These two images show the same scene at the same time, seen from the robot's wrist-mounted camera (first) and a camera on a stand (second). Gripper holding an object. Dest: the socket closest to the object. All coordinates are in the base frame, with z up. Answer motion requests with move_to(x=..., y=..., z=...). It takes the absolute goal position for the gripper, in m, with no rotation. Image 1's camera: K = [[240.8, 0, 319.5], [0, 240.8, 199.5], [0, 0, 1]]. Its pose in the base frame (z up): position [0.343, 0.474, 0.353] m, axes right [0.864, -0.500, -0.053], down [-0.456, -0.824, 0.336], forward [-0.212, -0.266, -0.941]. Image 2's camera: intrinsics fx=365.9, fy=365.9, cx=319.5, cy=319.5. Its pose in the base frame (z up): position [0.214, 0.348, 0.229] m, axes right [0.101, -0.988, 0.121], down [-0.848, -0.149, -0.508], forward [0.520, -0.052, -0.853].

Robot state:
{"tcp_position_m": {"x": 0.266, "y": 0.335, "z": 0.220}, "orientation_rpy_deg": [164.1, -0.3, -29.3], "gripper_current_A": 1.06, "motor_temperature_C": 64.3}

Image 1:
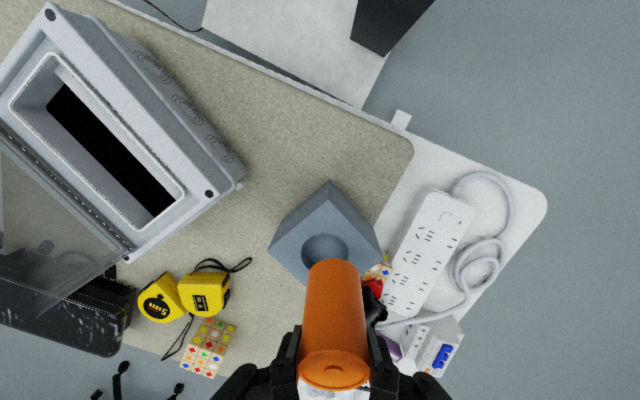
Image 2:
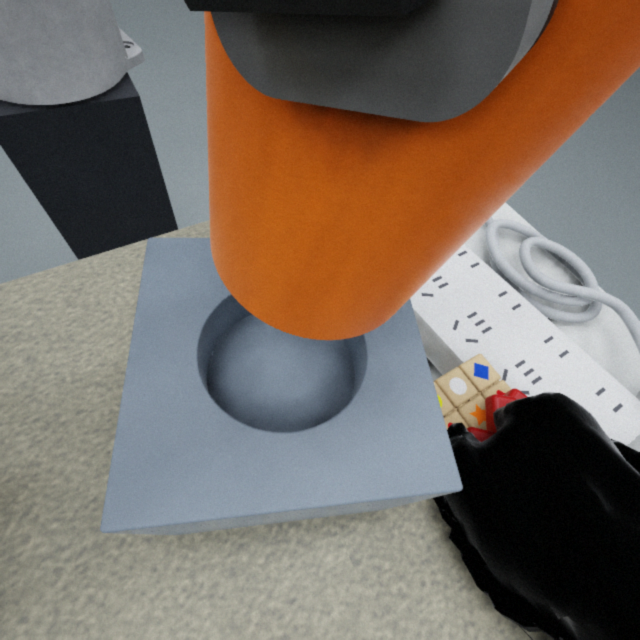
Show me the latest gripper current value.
1.06 A

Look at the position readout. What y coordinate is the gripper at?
0.335 m
